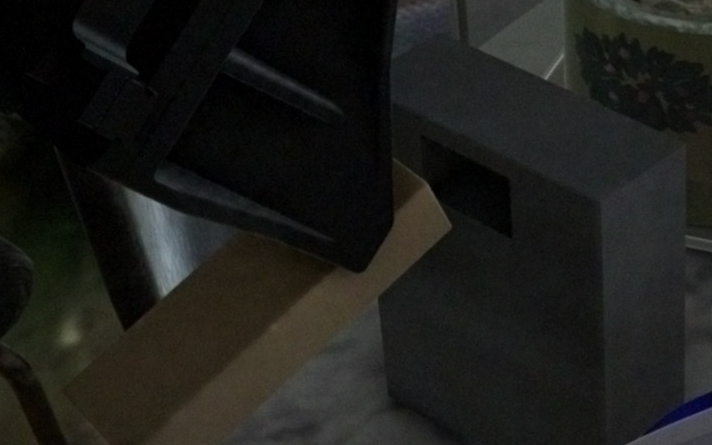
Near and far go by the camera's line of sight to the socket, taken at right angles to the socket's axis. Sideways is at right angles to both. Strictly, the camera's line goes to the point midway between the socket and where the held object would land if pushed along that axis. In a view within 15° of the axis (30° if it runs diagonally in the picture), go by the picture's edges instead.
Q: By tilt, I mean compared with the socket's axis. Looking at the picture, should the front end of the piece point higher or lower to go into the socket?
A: lower
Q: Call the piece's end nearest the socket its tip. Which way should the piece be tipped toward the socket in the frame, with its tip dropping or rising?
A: dropping
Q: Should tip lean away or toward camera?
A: away
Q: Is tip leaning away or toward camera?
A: toward
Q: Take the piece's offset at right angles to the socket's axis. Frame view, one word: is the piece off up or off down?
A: up
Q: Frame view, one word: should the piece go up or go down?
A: down
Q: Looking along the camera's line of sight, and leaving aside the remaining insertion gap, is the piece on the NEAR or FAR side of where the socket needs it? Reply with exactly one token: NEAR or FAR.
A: NEAR
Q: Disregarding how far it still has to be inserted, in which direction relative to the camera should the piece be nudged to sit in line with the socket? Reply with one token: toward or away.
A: away
